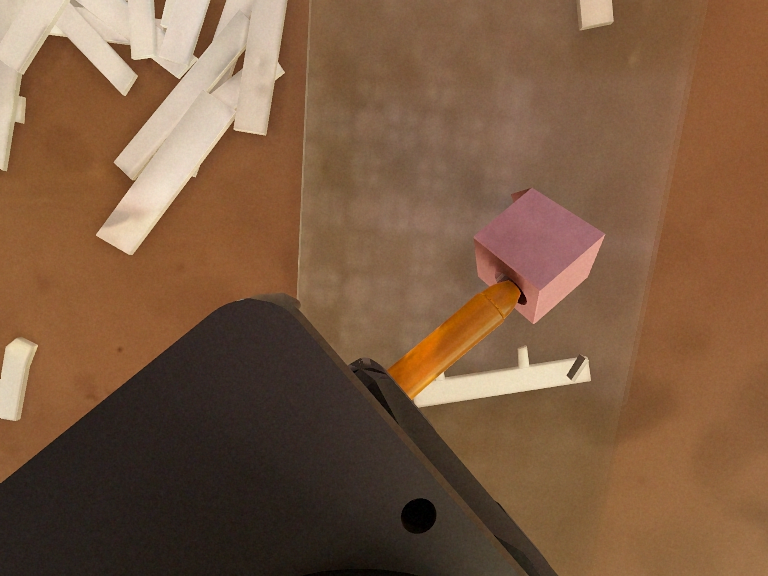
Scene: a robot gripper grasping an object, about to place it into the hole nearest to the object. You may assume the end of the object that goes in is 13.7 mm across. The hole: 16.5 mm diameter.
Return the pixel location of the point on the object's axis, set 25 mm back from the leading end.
(462,331)
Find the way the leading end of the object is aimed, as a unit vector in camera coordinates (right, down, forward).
[0.76, -0.64, 0.01]
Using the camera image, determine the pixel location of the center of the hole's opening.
(510,288)
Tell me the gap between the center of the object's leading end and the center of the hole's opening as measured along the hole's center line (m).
0.001
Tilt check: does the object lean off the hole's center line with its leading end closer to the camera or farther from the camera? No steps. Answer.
Closer
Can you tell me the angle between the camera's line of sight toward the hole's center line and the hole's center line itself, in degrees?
71
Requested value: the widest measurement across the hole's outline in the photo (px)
44
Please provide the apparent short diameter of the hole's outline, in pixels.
14
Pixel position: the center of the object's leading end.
(514,287)
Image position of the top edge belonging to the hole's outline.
(495,272)
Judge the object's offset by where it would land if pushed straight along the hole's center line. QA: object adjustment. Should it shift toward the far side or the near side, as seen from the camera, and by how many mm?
Far side, 8 mm
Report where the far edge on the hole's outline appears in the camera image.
(505,293)
